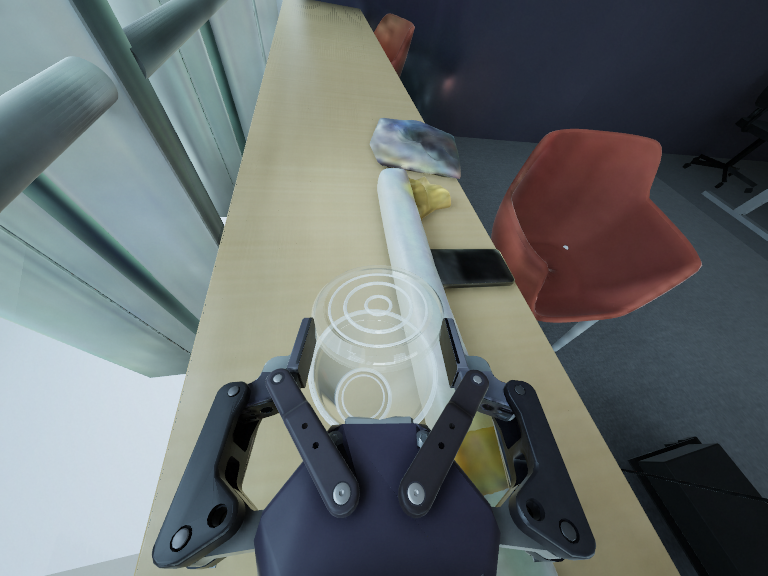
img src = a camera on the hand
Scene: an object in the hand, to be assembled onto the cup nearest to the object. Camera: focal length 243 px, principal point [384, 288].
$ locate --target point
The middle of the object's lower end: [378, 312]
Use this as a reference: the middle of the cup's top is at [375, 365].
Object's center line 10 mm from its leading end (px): [378, 303]
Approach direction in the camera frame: [-0.14, 0.56, 0.82]
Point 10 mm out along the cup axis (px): [377, 360]
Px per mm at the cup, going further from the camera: 1.4
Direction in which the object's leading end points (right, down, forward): [-0.02, 0.73, 0.68]
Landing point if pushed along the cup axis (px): [376, 321]
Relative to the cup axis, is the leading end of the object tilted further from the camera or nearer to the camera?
Nearer
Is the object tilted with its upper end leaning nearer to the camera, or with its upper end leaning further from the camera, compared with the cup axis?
Further
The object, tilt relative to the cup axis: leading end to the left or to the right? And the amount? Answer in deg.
9.7° right
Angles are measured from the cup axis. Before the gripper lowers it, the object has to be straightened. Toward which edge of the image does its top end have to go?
Right
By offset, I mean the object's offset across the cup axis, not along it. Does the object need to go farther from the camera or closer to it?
Closer to the camera, by 33.5 mm.
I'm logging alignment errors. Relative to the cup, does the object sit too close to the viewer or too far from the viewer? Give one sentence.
It sits too far from the viewer.
